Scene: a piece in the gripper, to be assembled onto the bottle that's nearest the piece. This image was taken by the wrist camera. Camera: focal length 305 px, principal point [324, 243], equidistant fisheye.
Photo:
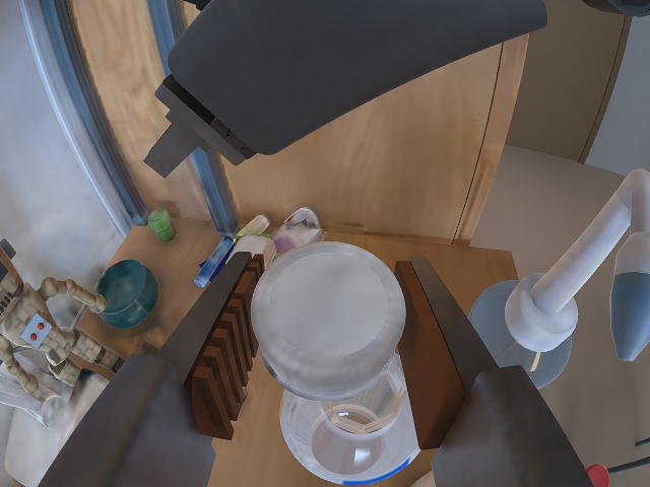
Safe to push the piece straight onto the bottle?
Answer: No. Tilt the piece's top 3° left and 4° farther from the camera, pivoting on its leading end. Move the piece 9.9 mm right and 5.4 mm closer to the camera. Then guide it straight on.
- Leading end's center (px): [327, 335]
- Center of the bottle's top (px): [363, 387]
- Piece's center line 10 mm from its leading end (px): [328, 316]
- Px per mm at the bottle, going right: 3.6
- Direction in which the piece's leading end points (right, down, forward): [-0.01, 0.61, 0.79]
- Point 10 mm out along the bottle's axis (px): [366, 376]
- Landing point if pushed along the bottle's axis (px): [329, 366]
